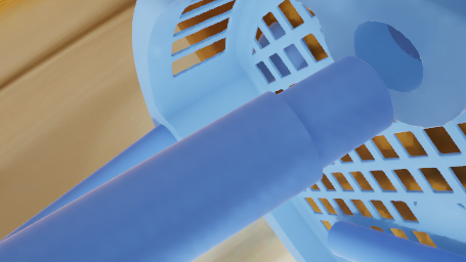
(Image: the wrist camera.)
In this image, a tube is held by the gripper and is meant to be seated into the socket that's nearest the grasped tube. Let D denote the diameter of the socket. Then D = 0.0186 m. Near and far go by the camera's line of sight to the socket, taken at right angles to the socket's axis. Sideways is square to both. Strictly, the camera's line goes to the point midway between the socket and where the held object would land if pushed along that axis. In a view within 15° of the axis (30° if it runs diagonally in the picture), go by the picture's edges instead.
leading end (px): (368, 90)
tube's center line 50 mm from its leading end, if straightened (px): (189, 244)
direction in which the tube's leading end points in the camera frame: [0.85, -0.47, 0.24]
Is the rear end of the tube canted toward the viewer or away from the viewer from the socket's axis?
away
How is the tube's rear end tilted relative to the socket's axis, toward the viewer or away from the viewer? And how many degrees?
away, 7°
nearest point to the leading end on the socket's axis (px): (358, 81)
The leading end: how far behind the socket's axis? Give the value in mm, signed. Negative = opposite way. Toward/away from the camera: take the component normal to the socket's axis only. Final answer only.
-0.5
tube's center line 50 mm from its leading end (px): (164, 212)
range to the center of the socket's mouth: 12.4 cm
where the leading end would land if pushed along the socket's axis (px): (396, 65)
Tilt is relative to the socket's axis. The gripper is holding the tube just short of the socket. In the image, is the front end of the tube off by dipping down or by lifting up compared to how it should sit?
down
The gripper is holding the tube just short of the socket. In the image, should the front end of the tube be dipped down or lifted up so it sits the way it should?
up
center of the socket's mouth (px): (386, 57)
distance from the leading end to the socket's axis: 2.9 mm
